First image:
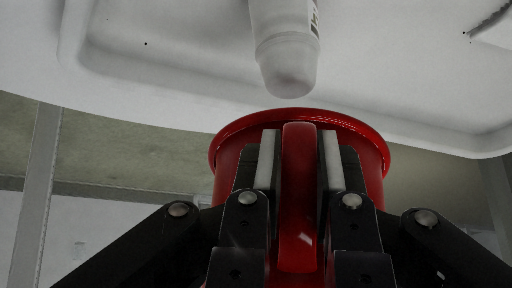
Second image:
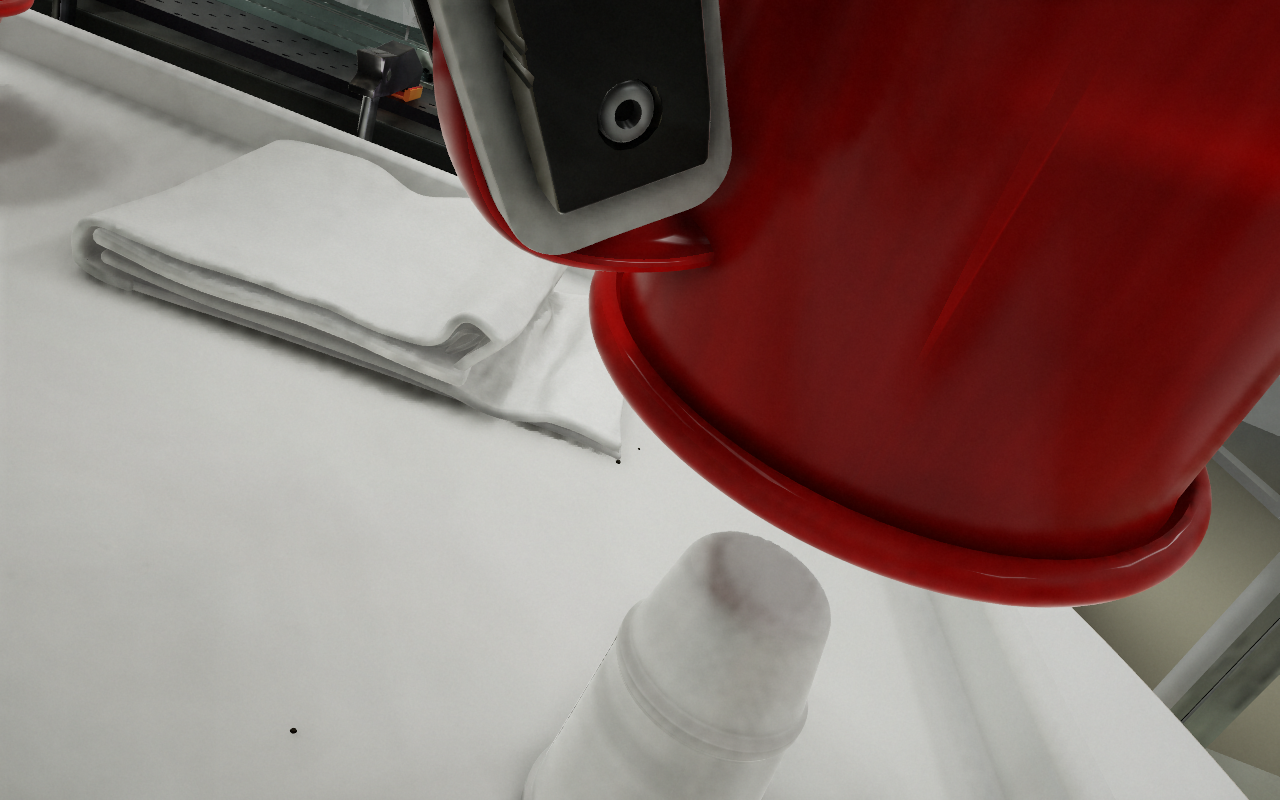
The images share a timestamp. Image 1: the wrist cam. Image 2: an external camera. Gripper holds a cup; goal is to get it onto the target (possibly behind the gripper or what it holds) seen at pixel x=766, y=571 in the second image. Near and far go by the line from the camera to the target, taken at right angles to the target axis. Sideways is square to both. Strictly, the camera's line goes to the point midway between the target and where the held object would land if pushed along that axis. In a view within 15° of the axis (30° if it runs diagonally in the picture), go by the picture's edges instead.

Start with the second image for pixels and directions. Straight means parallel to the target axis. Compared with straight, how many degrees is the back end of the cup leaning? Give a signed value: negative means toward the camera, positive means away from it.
-11.9°
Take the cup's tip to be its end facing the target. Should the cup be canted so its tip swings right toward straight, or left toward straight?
Left
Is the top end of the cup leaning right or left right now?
Left
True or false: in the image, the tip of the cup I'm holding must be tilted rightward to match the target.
False
